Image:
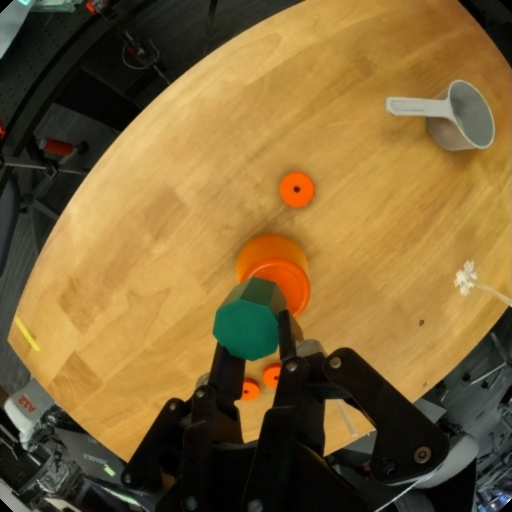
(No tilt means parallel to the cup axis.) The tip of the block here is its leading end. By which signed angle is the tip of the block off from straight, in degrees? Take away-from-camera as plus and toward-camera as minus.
-2.2°
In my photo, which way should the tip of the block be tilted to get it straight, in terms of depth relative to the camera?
Away from the camera
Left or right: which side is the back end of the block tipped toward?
Left
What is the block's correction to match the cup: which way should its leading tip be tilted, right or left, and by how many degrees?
Left, 8.1 degrees
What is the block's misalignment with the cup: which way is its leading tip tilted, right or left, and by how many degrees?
Right, 8.1 degrees
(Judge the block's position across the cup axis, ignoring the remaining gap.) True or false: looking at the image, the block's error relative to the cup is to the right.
False
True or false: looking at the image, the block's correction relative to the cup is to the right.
True
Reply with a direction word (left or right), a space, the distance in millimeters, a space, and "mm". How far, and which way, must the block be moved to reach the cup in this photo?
right 12.2 mm
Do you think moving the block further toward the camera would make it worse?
Yes
